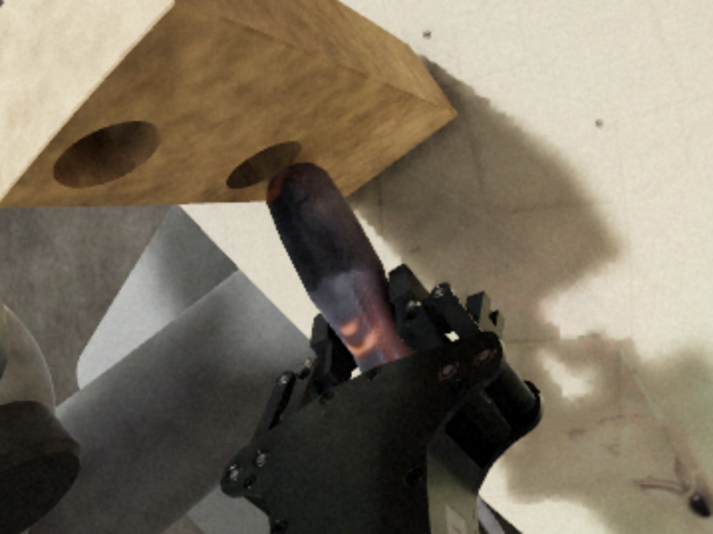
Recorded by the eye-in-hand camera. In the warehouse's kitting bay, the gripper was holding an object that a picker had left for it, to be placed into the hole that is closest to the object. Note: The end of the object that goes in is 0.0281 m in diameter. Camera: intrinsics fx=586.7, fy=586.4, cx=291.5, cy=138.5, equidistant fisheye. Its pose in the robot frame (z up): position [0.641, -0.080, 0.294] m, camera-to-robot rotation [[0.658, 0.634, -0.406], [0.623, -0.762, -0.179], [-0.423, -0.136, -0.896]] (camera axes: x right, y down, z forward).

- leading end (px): (286, 169)
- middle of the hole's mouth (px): (264, 165)
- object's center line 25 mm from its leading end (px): (318, 227)
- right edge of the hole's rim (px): (301, 145)
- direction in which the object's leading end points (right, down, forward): [-0.46, -0.81, 0.36]
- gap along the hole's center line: 0.9 mm
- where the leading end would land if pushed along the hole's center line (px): (285, 167)
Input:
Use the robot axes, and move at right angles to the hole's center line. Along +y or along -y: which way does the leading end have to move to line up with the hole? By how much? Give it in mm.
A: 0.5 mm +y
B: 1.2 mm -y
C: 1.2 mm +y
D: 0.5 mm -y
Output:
B
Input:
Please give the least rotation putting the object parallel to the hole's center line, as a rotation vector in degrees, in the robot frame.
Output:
[0, 1, 0]
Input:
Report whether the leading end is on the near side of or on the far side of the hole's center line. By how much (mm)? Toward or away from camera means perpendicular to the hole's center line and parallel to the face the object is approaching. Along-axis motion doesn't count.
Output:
13.4 mm to the far side
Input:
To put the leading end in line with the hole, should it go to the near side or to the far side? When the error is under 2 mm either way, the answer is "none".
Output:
near side
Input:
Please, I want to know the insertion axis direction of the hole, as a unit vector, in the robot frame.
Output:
[-0.97, 0.26, 0.00]
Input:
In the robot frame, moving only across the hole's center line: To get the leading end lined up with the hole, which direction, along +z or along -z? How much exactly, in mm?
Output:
14.7 mm +z
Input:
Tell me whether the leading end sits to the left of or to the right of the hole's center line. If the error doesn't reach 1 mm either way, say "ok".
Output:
right
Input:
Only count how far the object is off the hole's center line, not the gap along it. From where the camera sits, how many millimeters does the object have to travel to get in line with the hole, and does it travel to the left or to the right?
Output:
6.3 mm, to the left
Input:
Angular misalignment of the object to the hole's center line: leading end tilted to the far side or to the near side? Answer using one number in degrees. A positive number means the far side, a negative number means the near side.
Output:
0.8
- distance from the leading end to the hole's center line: 14.8 mm
